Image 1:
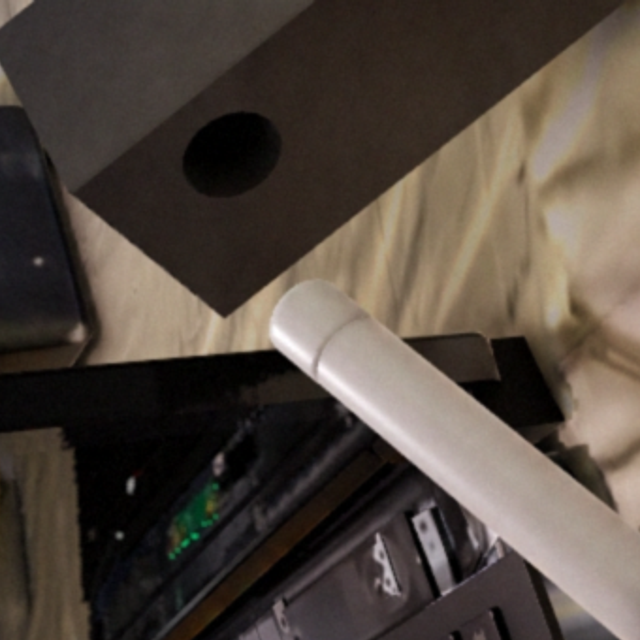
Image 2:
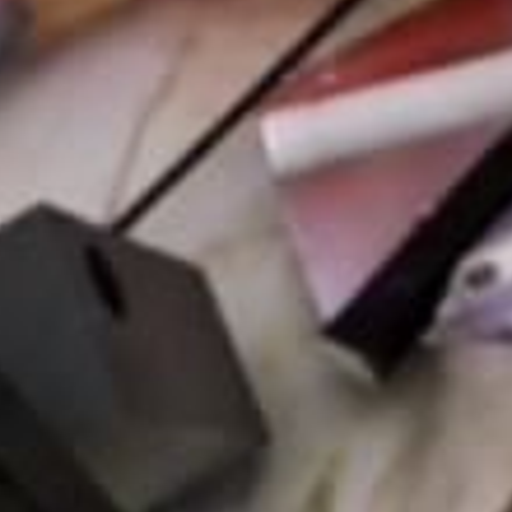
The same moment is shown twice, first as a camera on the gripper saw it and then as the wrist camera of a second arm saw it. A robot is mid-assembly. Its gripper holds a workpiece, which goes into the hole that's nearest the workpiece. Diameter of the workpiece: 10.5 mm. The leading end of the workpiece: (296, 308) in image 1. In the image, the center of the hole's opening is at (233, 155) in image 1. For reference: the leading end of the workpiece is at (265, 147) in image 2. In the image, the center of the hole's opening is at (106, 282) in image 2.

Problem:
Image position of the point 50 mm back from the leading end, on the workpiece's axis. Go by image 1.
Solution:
(593, 554)
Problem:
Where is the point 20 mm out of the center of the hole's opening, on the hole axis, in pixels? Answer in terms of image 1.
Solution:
(290, 242)
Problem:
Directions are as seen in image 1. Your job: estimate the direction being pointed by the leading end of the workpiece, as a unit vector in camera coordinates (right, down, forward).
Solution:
[-0.73, -0.56, 0.39]
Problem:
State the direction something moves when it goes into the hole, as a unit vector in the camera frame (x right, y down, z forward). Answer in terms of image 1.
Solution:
[-0.51, -0.67, 0.54]
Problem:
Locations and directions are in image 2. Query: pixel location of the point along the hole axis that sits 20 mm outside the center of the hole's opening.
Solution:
(204, 227)
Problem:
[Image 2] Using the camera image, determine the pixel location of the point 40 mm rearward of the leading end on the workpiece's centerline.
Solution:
(489, 88)
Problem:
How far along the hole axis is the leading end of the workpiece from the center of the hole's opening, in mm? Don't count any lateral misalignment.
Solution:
35.6 mm
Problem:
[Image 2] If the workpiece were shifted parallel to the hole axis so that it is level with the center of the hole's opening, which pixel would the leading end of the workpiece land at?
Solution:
(87, 246)
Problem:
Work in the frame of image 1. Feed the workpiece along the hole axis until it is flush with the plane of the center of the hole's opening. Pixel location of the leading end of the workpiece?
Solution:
(191, 143)
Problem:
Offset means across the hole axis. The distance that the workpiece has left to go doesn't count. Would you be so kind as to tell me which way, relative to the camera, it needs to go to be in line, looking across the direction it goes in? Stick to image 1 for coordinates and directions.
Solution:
Away from the camera
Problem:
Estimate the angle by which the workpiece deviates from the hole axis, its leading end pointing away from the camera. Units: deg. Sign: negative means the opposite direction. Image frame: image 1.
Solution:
-7
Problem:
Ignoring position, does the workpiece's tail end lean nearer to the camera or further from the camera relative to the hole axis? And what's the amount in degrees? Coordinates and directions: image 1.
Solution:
Further, 7 deg
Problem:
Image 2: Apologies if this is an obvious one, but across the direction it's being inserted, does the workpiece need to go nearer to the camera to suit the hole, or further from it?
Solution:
further
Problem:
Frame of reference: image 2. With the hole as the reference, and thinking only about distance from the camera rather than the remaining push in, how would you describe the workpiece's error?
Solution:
Closer to the camera than the target
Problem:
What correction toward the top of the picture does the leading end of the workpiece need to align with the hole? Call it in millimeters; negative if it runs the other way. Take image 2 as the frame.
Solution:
-6.9
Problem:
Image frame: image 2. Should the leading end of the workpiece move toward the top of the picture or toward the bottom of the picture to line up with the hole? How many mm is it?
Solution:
Down, 6.9 mm
